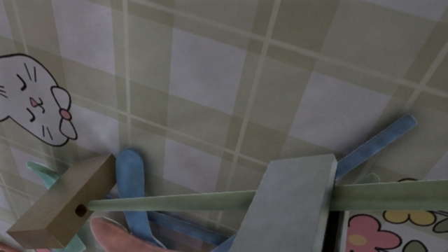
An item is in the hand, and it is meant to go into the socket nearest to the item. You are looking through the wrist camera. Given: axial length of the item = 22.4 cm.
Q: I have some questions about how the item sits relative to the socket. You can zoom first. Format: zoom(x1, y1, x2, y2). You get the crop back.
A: zoom(50, 152, 150, 252)
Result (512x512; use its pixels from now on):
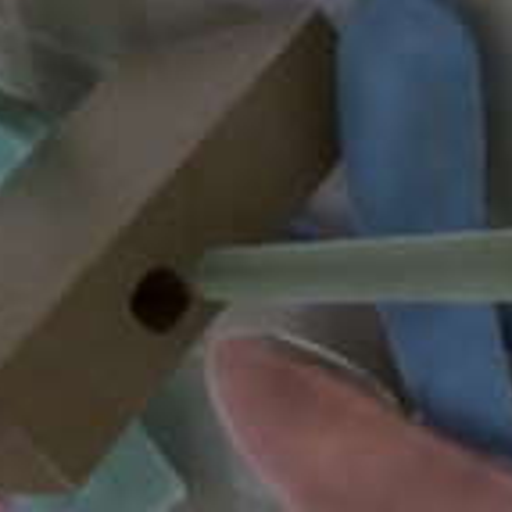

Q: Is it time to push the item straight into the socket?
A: No. Swing the item's back end 3° up in the image and 3° away from the camera, pivoting on its leading end. Move the item 2.0 mm down in the image and 2.3 mm towards the camera. Then push it straight in.
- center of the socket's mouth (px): [160, 300]
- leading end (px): [208, 275]
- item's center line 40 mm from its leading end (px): [456, 267]
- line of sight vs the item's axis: 33°
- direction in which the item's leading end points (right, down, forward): [-0.81, 0.15, 0.56]

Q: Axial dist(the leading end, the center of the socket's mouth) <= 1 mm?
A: no
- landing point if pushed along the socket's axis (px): [178, 279]
